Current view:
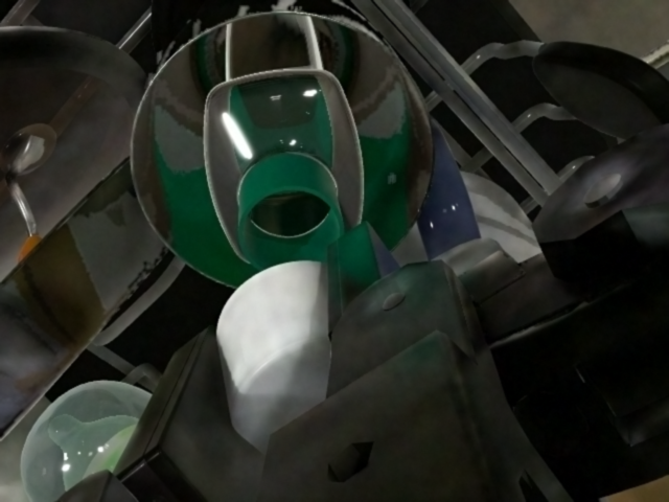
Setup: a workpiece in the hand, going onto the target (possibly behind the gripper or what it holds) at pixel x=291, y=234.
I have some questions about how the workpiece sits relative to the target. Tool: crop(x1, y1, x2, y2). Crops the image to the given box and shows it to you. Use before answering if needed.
crop(100, 90, 440, 430)
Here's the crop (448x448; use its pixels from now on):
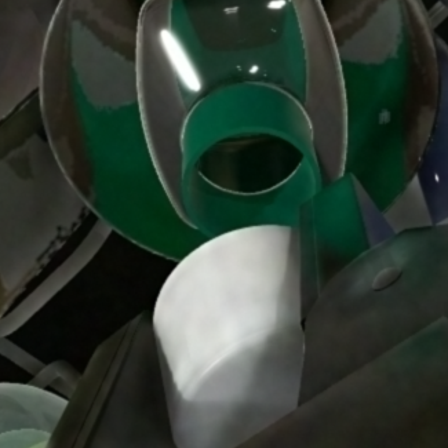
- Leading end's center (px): [258, 314]
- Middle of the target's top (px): [252, 190]
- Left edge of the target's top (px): [181, 195]
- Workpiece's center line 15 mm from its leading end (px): [286, 402]
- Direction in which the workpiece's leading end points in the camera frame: [-0.23, -0.50, 0.84]
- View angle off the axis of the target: 28.4°
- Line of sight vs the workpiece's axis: 37.7°
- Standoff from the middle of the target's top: 34.8 mm
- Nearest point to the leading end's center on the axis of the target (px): [263, 336]
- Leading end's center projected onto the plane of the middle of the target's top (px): [247, 171]
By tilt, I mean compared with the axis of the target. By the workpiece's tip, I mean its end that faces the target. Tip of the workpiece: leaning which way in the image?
Left
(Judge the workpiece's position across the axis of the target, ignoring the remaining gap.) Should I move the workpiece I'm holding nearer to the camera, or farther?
I should move it farther.
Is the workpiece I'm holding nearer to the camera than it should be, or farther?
It's nearer than it should be.
